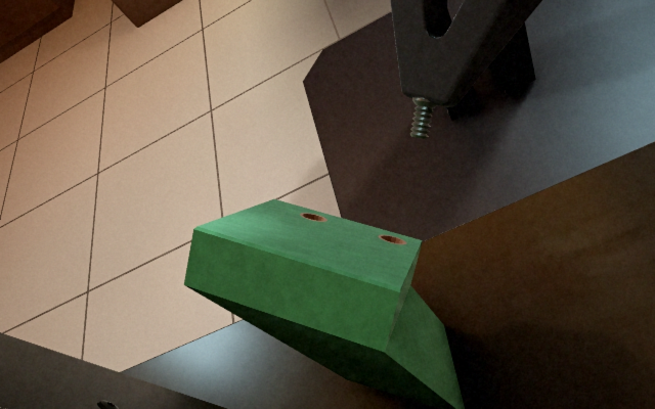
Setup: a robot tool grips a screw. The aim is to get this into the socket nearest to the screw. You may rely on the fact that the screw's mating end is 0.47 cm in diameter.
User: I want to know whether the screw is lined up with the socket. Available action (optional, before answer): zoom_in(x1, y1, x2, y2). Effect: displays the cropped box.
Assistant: zoom_in(290, 70, 520, 300)
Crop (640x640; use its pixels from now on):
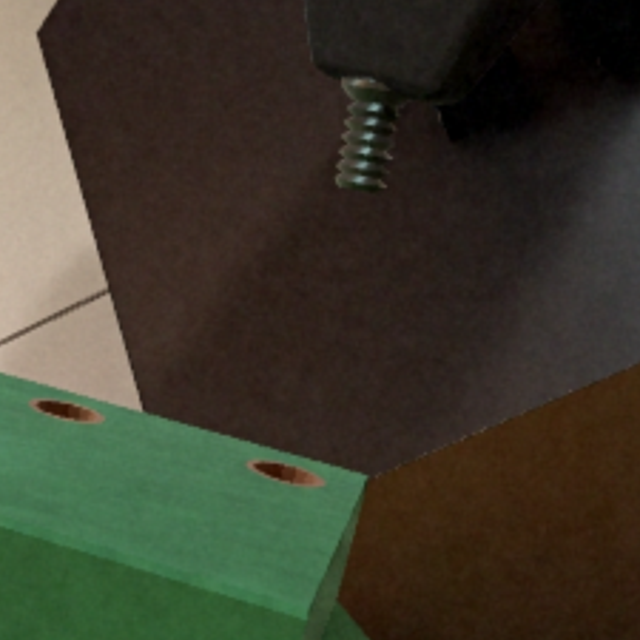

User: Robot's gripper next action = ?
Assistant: Swing the screw's tail end 3° to the right, pivoting on its leading end. Shift the screw 4.2 mm further from the camera. Then guide it straight in.

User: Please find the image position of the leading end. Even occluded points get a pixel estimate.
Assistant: (358, 189)

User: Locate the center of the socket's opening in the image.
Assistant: (285, 473)

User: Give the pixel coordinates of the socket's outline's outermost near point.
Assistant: (283, 480)

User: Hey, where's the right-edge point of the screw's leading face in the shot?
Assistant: (384, 194)

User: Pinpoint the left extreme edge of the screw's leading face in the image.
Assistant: (332, 185)

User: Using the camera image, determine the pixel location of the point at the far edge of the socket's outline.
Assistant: (287, 465)

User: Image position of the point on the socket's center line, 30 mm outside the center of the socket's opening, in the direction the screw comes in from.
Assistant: (362, 174)

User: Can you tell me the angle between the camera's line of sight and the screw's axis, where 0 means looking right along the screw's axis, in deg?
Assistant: 90

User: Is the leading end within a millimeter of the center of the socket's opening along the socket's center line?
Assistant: no

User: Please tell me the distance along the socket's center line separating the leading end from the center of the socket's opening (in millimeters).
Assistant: 28.6

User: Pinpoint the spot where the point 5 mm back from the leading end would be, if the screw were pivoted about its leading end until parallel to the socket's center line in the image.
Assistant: (372, 136)
